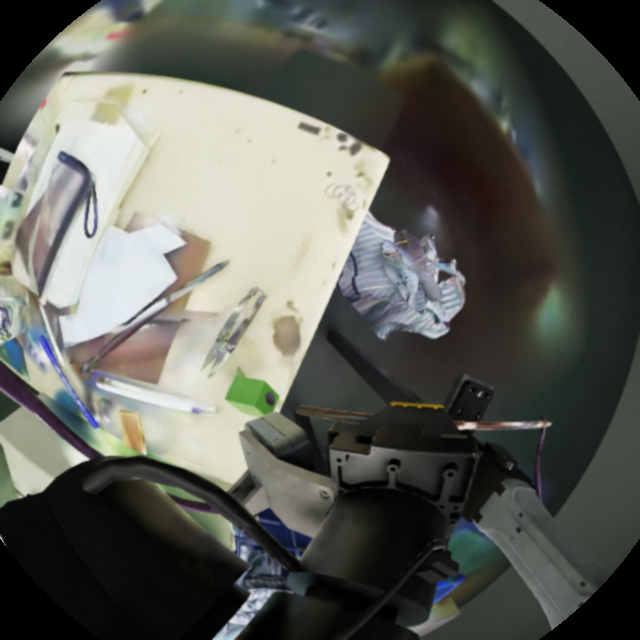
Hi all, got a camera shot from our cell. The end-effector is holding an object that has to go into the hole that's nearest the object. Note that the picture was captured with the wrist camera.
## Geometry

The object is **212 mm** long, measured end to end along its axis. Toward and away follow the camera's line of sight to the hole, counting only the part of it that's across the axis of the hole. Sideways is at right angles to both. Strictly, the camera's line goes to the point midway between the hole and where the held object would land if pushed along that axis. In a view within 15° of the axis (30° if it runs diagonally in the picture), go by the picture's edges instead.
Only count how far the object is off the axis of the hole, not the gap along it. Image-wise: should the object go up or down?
Up
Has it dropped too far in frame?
Yes
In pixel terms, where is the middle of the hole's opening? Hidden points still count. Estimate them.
(270, 398)
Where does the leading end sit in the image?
(297, 409)
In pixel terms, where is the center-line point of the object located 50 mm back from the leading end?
(351, 417)
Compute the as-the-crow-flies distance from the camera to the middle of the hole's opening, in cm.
25.3 cm
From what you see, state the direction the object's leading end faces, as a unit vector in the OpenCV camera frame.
[-0.91, 0.00, 0.42]
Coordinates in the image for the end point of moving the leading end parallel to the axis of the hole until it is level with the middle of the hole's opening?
(270, 404)
